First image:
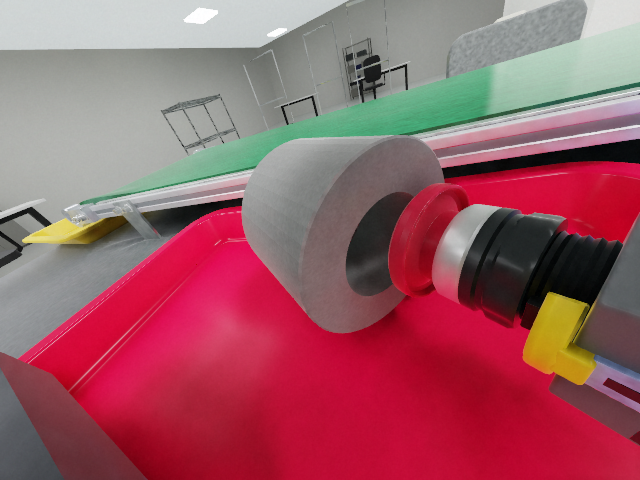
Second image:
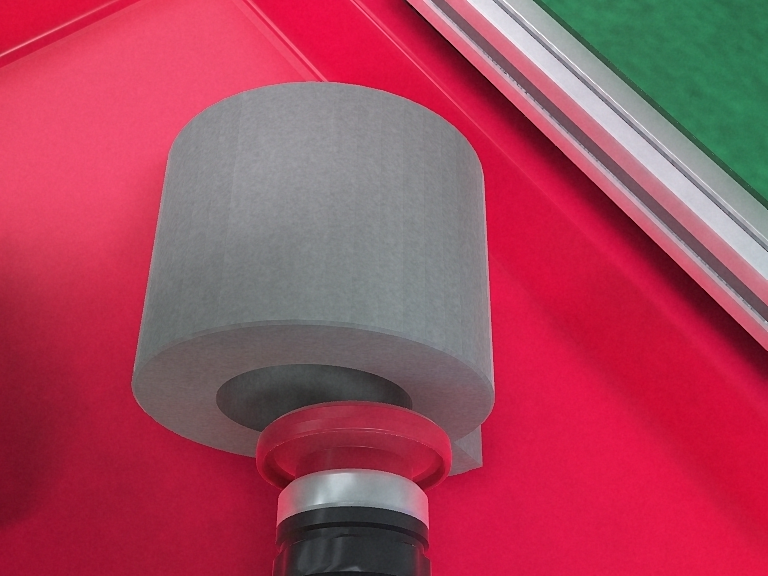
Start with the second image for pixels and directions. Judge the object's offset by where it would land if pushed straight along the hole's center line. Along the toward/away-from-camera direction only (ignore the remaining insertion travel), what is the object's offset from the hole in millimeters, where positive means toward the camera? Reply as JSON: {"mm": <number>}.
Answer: {"mm": 2.0}
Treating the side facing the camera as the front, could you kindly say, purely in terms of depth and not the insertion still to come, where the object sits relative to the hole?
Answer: In front of it
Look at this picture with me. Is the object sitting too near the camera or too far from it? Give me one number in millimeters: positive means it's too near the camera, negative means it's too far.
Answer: +2.0 mm
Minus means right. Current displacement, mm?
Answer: -8.5 mm
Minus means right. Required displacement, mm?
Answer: 8.5 mm
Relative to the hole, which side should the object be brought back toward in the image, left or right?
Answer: Left
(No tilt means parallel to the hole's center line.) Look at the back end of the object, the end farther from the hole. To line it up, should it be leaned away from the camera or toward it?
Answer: Away
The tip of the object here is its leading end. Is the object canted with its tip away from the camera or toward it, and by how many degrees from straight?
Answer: Tip away from the camera, 3.5°
